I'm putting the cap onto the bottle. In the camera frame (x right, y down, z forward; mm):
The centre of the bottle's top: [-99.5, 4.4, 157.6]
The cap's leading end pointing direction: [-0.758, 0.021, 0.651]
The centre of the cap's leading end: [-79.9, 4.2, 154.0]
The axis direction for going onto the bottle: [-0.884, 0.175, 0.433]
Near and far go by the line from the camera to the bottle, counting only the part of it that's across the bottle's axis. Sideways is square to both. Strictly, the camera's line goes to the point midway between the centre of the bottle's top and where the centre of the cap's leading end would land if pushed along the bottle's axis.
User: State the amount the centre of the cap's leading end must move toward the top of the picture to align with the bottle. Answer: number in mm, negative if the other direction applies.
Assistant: +4.2
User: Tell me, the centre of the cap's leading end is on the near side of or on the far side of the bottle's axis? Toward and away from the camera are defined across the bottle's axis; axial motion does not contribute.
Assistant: Far side
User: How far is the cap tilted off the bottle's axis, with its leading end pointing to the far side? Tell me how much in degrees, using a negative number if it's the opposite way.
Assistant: +16
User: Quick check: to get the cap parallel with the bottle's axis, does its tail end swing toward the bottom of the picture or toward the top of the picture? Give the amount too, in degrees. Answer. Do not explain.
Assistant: 5° up
